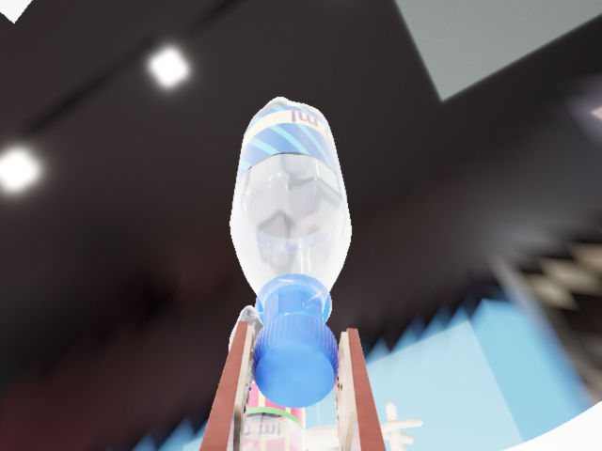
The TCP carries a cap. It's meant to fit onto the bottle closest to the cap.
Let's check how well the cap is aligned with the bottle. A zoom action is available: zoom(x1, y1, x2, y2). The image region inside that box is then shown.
zoom(220, 250, 370, 400)
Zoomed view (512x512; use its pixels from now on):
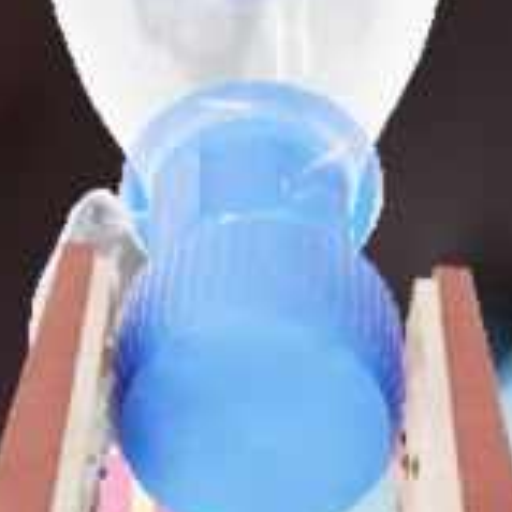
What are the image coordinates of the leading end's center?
(259,336)
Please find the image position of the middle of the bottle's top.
(255,282)
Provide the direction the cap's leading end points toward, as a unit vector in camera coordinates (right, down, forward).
[0.02, -0.40, 0.92]
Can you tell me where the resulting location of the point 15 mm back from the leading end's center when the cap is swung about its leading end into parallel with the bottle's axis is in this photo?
(263,440)
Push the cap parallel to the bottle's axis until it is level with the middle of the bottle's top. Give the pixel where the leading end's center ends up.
(256,262)
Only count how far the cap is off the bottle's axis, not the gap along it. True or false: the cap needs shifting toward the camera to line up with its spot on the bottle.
False
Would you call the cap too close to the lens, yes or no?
Yes
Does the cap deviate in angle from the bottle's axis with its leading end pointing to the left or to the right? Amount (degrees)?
right, 3 degrees
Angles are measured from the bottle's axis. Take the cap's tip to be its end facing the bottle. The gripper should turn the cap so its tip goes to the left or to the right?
So the tip goes to the left.
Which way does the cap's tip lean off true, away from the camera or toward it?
Away
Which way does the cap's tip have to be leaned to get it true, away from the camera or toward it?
Toward
